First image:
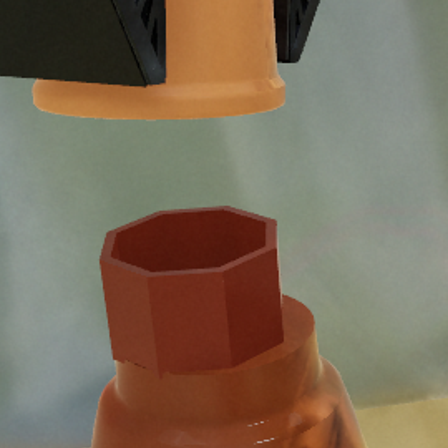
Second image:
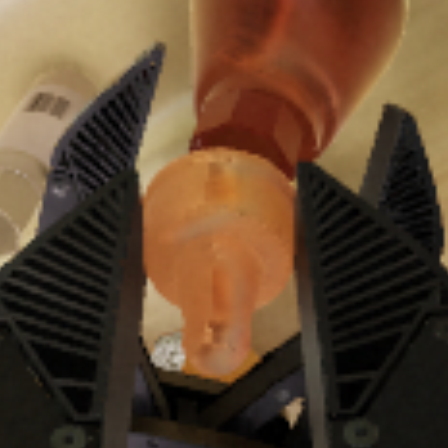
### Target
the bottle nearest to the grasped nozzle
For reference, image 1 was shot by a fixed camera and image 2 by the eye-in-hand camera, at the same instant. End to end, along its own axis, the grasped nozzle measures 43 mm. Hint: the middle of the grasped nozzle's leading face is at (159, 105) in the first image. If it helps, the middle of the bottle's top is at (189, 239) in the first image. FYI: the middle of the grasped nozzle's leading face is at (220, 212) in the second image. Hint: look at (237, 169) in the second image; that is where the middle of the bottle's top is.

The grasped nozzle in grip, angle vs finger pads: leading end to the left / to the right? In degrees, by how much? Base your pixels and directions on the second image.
right, 1°

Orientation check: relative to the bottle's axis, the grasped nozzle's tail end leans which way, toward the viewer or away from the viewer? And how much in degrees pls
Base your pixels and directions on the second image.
toward, 4°

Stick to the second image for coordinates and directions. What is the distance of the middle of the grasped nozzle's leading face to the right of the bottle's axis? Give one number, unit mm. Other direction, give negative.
-0.6

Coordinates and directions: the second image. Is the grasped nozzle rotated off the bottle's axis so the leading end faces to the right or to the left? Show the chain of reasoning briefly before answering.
Leading end at (220, 212)
30 mm back along its center line: (218, 314)
If it were straight, that would be at (185, 314)
The difference has a component of 30.5 px to the right
At about 5.55 px/mm, that's 30.5 / 5.55 = 5.5 mm
Its tail end leans asin(5.5 / 30) = 11° that way, so its leading end points to the left
Final answer: left

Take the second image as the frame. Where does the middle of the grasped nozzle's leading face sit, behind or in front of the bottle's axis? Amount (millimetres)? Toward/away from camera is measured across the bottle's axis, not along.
in front, 2.3 mm

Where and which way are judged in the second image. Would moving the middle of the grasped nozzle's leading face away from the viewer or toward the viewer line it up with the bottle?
away
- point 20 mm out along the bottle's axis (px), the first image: (173, 93)
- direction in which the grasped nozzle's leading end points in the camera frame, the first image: [0.00, 0.96, 0.29]
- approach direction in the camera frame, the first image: [0.09, 0.88, 0.46]
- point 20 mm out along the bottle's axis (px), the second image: (218, 226)
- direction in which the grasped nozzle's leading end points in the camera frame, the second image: [-0.02, -0.51, 0.86]
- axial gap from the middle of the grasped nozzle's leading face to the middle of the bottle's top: 18.3 mm
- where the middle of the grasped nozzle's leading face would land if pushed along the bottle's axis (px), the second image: (237, 160)
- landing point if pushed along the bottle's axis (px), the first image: (174, 237)

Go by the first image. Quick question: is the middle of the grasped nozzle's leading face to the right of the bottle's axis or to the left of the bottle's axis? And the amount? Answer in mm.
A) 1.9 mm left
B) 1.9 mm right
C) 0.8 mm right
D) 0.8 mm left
A

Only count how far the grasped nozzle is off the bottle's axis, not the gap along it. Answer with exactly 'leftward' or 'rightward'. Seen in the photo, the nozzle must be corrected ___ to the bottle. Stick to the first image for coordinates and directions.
rightward

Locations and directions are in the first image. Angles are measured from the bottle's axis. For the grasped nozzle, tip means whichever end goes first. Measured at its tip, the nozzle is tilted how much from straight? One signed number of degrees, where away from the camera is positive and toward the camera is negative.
-10°

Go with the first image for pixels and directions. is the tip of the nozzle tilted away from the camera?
no
